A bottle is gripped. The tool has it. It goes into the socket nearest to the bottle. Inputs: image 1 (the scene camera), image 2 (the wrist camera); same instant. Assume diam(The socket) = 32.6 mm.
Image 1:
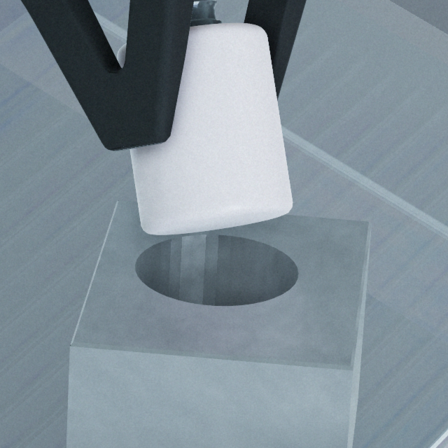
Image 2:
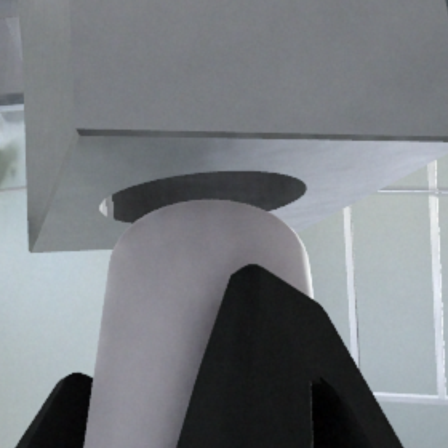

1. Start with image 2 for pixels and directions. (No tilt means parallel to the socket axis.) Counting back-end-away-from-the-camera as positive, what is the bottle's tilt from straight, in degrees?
-31 degrees
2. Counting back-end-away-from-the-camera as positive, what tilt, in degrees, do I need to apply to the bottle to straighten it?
31 degrees
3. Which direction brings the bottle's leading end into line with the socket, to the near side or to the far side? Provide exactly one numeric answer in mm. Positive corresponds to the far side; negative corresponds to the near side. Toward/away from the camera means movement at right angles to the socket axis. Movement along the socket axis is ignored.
0
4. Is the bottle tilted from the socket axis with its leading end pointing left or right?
Right
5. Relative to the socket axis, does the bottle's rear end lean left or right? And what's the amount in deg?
Left, 4°
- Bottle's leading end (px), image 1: [218, 223]
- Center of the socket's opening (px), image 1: [216, 269]
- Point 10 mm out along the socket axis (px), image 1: [219, 224]
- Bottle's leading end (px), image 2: [209, 263]
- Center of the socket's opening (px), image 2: [204, 201]
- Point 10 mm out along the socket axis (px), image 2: [210, 263]
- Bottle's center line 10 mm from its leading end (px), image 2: [209, 317]
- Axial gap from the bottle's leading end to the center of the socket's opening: 10 mm
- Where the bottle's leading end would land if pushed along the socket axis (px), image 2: [203, 201]
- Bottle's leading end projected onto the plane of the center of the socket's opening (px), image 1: [215, 269]
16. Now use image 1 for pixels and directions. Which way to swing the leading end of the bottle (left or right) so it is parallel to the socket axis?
Left
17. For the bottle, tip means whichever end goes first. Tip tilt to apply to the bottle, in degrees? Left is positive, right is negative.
+12°
